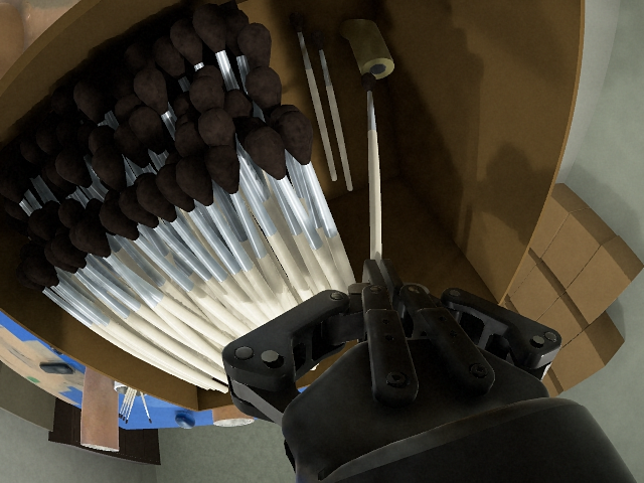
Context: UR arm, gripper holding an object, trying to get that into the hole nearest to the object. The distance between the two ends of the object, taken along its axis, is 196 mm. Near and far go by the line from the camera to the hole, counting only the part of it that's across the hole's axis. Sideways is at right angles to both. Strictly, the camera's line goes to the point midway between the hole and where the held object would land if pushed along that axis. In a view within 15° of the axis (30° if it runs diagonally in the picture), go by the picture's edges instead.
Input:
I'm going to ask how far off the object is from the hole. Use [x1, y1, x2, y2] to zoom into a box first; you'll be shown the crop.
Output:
[310, 40, 420, 150]
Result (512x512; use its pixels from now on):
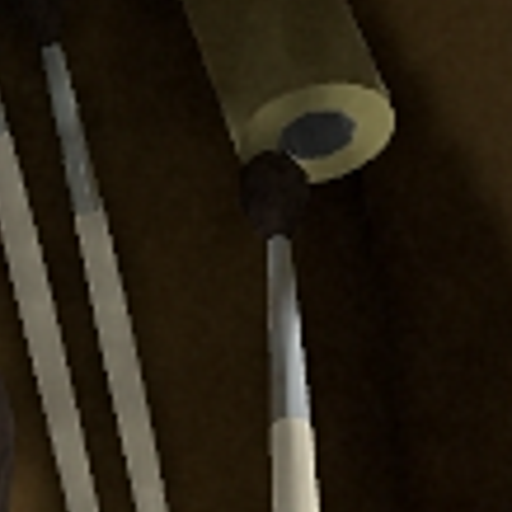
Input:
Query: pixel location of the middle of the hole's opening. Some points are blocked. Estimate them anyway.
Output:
(317, 135)
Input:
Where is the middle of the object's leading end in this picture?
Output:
(271, 161)
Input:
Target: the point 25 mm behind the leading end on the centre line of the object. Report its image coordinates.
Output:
(280, 265)
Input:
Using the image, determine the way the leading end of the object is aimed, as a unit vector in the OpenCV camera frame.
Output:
[0.03, -0.98, 0.19]
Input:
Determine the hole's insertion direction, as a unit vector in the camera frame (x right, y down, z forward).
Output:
[-0.19, -0.98, 0.10]
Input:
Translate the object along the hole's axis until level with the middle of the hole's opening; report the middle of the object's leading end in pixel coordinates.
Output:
(266, 146)
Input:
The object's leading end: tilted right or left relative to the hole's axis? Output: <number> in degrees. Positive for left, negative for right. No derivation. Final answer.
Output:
-10
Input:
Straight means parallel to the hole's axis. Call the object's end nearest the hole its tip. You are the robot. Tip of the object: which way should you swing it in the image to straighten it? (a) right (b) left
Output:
b
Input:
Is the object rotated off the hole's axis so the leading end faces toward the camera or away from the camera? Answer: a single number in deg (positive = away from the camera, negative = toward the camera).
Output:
10
